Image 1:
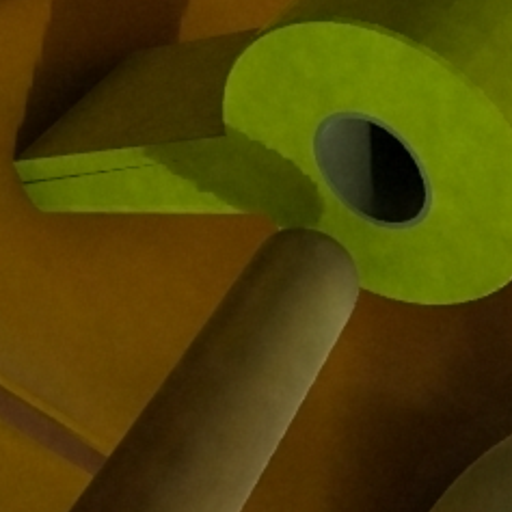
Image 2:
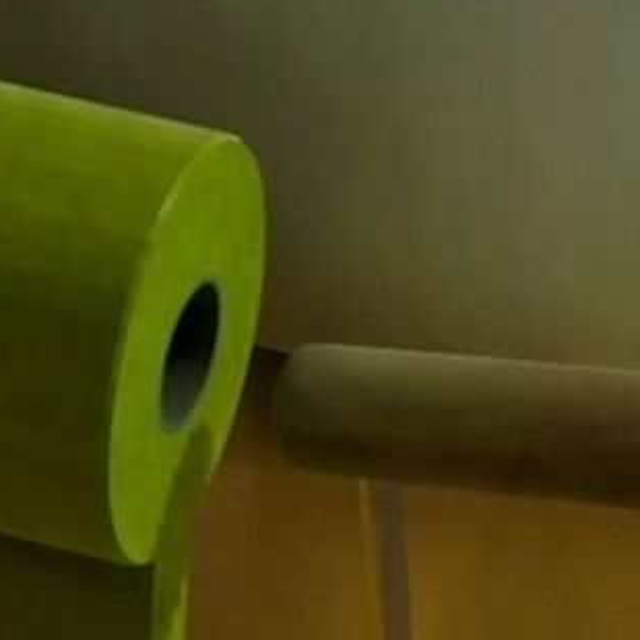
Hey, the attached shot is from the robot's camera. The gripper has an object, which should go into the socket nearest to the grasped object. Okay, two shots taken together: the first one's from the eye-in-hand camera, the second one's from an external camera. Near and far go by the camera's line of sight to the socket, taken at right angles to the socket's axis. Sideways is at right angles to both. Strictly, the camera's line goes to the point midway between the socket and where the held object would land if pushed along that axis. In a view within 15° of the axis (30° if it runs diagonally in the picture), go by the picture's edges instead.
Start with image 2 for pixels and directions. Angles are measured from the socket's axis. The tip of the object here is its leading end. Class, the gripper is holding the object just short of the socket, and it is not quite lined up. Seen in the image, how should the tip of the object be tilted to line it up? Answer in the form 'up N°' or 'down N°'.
up 7.6°
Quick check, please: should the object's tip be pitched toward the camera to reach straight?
Yes
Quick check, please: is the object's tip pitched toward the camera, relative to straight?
No
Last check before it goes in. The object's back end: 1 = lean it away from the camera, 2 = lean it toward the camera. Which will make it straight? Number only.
1
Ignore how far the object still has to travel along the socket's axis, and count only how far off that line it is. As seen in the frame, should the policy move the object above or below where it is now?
Above
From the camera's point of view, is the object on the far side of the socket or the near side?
The far side
